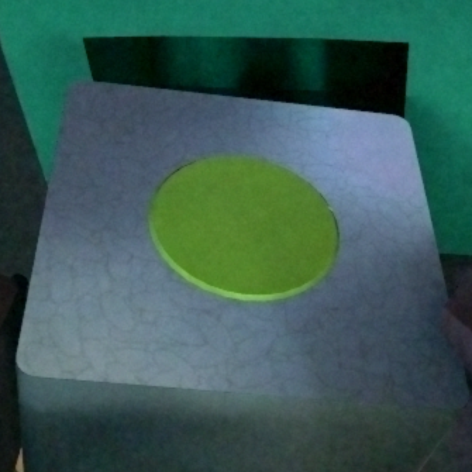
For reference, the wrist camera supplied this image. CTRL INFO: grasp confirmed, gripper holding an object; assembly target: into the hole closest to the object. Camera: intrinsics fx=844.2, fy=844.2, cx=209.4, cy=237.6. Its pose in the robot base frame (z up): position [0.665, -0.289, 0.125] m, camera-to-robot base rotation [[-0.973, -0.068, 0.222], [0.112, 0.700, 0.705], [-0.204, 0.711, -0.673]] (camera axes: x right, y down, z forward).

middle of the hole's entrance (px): [246, 117]
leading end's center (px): [227, 167]
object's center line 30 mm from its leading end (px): [228, 385]
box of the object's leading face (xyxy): [67, 78, 408, 240]
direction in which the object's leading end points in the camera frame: [0.01, -0.75, 0.66]
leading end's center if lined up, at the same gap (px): [232, 167]
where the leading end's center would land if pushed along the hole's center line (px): [241, 117]
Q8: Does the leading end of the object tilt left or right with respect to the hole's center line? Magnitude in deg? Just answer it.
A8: left, 11 deg
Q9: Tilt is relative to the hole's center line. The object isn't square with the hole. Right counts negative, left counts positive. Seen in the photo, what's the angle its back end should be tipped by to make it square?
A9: 11°
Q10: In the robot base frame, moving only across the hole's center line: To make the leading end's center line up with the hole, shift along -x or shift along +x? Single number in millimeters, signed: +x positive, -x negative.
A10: -0.6
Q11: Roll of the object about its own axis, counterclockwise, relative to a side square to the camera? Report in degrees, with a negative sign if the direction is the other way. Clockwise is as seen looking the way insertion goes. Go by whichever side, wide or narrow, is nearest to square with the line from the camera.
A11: -9
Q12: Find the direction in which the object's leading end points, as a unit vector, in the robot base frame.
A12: [0.19, -0.06, -0.98]
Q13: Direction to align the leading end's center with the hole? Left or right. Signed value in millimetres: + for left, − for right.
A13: -0.5
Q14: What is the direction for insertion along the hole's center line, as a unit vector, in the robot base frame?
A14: [0.00, 0.00, -1.00]
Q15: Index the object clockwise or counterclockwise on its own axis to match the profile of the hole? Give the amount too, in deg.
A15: counterclockwise, 14 deg
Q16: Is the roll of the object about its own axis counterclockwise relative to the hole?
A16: no
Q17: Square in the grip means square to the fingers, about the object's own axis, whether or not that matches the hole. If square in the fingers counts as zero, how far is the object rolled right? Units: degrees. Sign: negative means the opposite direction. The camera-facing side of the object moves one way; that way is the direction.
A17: 10
